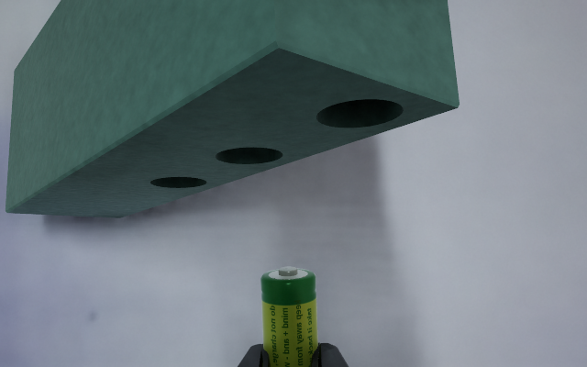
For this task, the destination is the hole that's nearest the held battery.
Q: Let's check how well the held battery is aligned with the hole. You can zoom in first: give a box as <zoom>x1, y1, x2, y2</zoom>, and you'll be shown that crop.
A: <zoom>70, 47, 390, 367</zoom>
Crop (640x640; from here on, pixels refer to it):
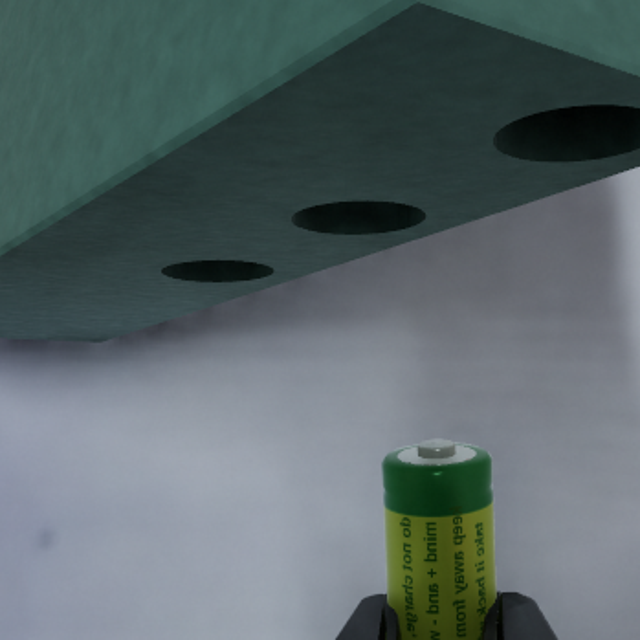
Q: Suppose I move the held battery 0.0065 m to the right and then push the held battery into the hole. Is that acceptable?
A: Not yet. That move goes the wrong way. Swing the held battery's rear end 15 degrees toward the viewer, pivoting on its leading end. Move the held battery 0.0065 m to the left. Then slide it straight in.
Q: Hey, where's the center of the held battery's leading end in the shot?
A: [436, 442]
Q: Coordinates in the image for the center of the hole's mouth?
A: [358, 218]
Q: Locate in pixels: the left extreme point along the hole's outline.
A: [291, 221]
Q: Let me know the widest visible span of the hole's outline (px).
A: 135
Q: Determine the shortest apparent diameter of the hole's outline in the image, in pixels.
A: 34
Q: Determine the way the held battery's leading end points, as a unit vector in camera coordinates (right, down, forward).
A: [-0.03, -1.00, -0.07]
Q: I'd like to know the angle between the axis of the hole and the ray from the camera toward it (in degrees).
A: 76
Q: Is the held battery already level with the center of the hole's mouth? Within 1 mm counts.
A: No
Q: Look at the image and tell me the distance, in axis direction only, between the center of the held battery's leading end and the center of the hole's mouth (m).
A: 0.0218
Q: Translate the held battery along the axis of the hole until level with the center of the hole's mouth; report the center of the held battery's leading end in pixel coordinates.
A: [426, 215]
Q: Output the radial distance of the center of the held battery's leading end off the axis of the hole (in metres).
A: 0.0065
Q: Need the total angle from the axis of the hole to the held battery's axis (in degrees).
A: 15
